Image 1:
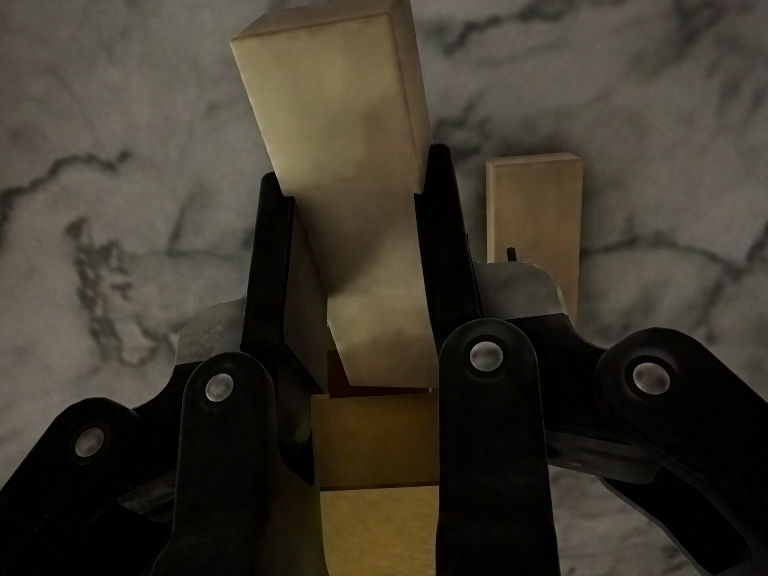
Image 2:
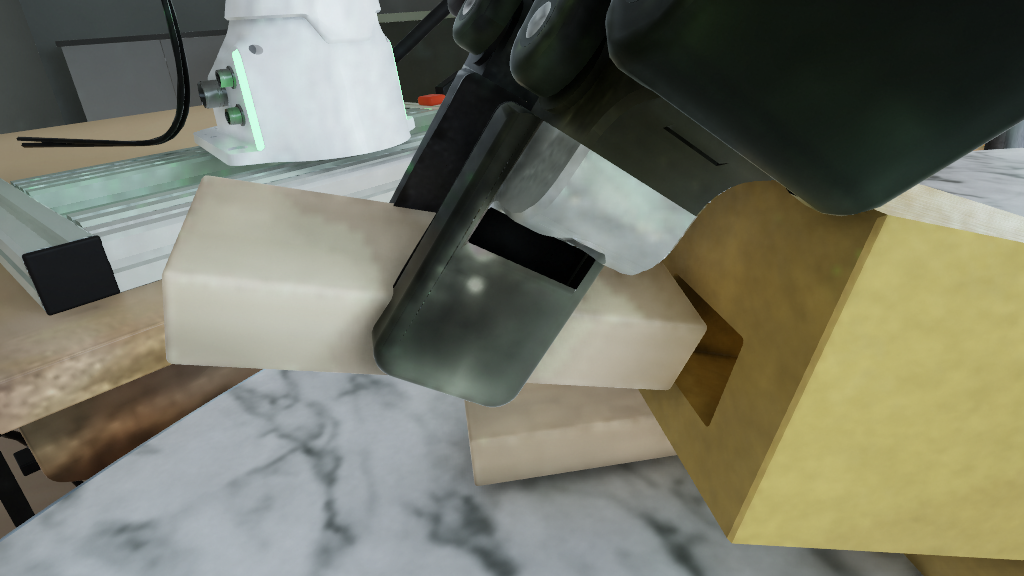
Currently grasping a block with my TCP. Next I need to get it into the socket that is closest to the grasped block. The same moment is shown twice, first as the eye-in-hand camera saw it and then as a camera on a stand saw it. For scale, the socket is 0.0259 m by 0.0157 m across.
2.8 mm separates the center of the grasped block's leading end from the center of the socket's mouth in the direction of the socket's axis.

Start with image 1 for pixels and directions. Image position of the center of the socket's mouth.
(374, 370)

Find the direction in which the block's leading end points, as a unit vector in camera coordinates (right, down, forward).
[0.20, 0.77, 0.60]

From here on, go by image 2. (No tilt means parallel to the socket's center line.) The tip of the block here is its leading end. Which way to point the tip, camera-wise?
Toward the camera.

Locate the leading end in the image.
(659, 312)

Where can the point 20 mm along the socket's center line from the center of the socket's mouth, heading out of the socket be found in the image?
(577, 328)

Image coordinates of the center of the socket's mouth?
(689, 343)

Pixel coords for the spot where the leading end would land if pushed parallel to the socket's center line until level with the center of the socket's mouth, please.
(674, 314)

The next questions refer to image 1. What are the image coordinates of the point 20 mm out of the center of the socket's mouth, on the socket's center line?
(366, 303)

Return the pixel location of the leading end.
(408, 364)

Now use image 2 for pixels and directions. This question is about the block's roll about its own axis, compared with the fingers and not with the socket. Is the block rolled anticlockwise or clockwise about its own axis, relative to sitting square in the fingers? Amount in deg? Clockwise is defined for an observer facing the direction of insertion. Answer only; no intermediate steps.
Clockwise, 11 degrees

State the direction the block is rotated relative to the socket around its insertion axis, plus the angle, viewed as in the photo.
clockwise, 13°

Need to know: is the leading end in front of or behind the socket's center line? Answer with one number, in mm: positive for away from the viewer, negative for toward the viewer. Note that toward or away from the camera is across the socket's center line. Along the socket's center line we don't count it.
7

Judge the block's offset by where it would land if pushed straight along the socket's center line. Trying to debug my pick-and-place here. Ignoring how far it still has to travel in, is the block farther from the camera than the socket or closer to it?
Farther

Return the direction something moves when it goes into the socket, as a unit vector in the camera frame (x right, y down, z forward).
[0.97, 0.14, 0.21]

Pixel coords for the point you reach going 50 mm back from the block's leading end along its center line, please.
(375, 282)

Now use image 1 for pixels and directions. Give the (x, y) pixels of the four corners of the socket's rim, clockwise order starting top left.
(321, 350), (427, 344), (432, 392), (316, 399)

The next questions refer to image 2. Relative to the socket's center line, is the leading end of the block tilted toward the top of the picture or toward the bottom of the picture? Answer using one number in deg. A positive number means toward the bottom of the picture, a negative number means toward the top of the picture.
-2

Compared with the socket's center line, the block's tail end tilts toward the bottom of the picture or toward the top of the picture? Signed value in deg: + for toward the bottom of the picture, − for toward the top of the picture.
2

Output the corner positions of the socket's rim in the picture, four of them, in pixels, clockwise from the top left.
(674, 271), (745, 339), (707, 429), (648, 346)

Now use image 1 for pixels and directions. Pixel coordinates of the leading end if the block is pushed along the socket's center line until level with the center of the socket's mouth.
(409, 373)
